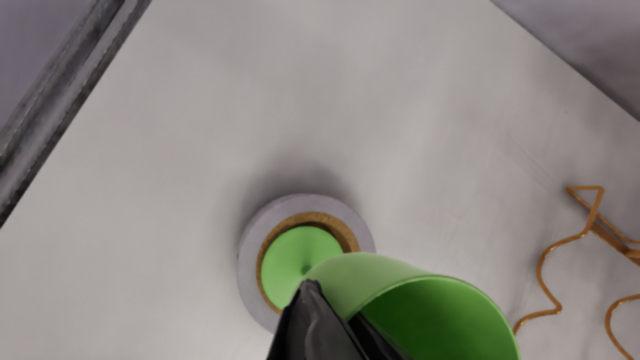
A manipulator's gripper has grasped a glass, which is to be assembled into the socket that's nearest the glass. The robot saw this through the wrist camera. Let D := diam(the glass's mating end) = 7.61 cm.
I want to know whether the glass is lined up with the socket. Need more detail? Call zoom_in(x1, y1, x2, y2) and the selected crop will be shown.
zoom_in(220, 200, 380, 360)
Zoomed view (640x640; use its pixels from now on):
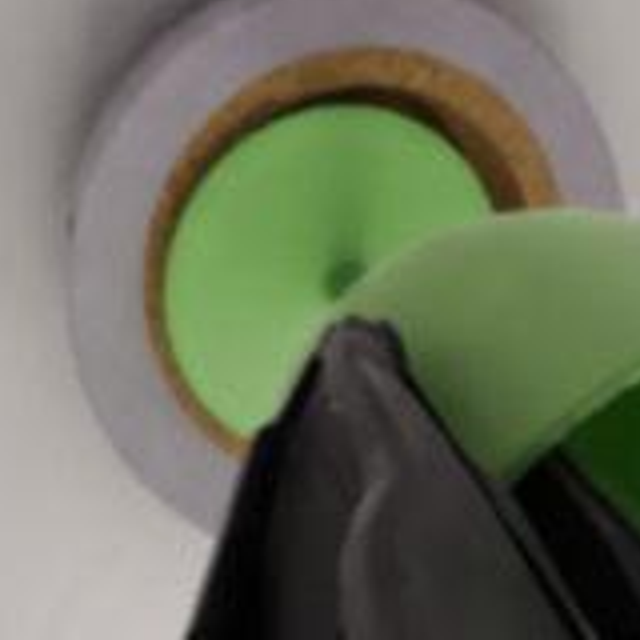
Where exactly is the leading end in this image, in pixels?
(339, 277)
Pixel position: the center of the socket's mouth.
(366, 264)
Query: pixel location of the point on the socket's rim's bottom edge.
(366, 447)
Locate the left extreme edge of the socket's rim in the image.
(185, 278)
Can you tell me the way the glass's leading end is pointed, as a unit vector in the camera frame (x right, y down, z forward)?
[-0.29, 0.04, 0.96]
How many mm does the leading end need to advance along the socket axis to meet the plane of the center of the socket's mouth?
Unclear from this far: roughly 0 to 8 mm. A closer look would settle it.
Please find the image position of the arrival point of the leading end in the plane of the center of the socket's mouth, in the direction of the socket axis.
(335, 273)
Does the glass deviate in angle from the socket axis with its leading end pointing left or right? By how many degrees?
Left, 1.3°
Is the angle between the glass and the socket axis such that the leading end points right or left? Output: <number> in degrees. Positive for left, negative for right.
1.3
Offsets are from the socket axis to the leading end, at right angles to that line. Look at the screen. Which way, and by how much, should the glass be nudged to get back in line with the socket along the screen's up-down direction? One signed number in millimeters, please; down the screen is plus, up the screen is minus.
-1.4 mm
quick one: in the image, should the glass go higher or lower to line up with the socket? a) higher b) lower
a
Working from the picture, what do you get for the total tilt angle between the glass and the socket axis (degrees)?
1.3°
